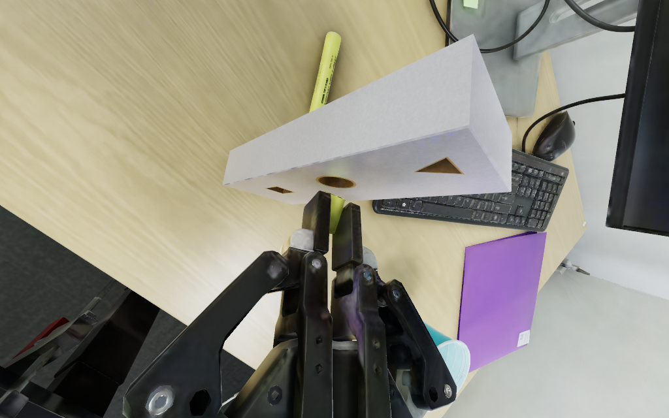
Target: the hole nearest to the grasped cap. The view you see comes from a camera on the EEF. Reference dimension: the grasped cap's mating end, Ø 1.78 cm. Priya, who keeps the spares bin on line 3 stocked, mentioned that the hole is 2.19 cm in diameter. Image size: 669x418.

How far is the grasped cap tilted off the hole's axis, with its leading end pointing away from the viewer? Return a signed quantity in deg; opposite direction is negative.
-15
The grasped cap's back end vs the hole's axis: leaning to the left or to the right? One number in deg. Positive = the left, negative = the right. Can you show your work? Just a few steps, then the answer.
Leading end at [334, 195]
10 mm back along its center line: [328, 210]
If it were straight, that would be at [332, 211]
The difference has a component of 3.9 px to the left
At about 1.61 px/mm, that's 3.9 / 1.61 = 2.4 mm
Its back end leans asin(2.4 / 10) = 14° that way, so its leading end points to the right
Answer: 14
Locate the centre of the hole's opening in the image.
[336, 182]
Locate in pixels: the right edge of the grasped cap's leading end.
[345, 199]
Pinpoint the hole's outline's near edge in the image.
[336, 177]
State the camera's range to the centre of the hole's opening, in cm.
14.5 cm
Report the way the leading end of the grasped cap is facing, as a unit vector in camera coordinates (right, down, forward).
[0.37, -0.92, -0.10]
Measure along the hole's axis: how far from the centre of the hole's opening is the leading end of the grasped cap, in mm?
7.0 mm
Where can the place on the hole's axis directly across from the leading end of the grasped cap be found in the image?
[334, 193]
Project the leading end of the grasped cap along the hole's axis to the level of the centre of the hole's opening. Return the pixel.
[336, 184]
